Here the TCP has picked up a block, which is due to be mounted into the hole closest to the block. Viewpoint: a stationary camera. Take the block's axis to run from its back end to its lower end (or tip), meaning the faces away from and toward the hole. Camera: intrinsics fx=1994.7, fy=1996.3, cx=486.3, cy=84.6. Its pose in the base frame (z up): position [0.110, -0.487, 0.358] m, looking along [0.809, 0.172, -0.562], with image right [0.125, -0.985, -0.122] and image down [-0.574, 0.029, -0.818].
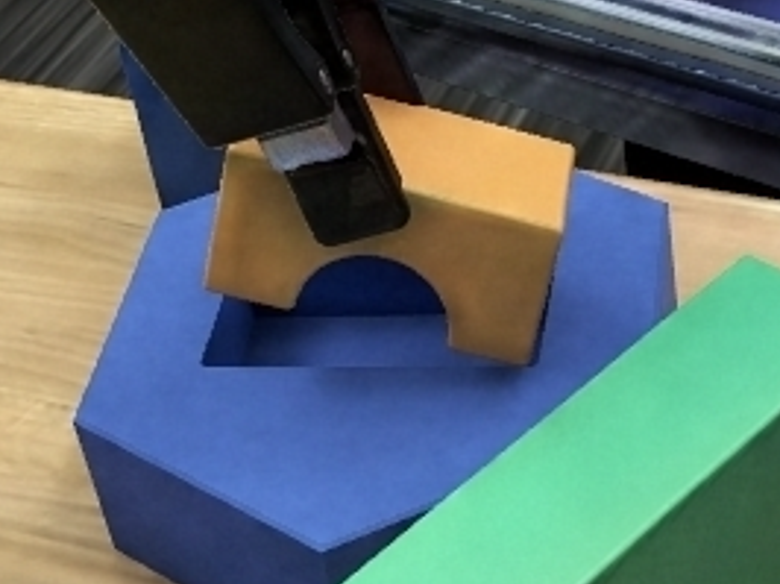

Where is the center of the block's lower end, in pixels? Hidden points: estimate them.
[376, 284]
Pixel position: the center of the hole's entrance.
[382, 305]
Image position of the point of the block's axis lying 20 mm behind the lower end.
[394, 215]
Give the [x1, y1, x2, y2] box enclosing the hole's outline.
[198, 246, 558, 367]
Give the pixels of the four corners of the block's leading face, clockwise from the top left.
[233, 203], [539, 276], [529, 370], [201, 292]
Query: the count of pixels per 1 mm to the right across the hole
4.1
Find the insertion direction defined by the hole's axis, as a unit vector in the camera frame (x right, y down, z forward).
[0.12, 0.82, 0.56]
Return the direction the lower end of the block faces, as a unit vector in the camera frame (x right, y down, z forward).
[-0.23, 0.84, 0.49]
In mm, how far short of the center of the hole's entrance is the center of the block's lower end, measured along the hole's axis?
14 mm
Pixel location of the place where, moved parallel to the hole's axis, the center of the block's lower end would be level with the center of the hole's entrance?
[386, 330]
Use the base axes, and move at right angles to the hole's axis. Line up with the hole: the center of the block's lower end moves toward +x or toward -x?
+x
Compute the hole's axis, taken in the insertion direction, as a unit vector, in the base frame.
[0.00, 0.00, -1.00]
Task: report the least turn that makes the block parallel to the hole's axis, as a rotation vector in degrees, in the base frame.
[-19, -7, 0]
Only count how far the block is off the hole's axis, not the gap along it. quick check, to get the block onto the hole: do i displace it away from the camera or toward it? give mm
away from the camera, 9 mm
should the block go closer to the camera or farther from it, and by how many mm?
farther from the camera, 9 mm
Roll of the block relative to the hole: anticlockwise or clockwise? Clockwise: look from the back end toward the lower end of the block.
Anticlockwise
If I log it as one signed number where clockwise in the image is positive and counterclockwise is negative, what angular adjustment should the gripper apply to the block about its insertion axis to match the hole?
2°
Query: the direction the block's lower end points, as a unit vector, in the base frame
[-0.12, 0.33, -0.94]
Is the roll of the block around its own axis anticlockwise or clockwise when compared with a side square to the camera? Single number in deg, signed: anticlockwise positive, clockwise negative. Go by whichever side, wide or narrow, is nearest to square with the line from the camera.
1
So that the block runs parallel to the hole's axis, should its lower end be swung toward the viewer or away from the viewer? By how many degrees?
1 degree away
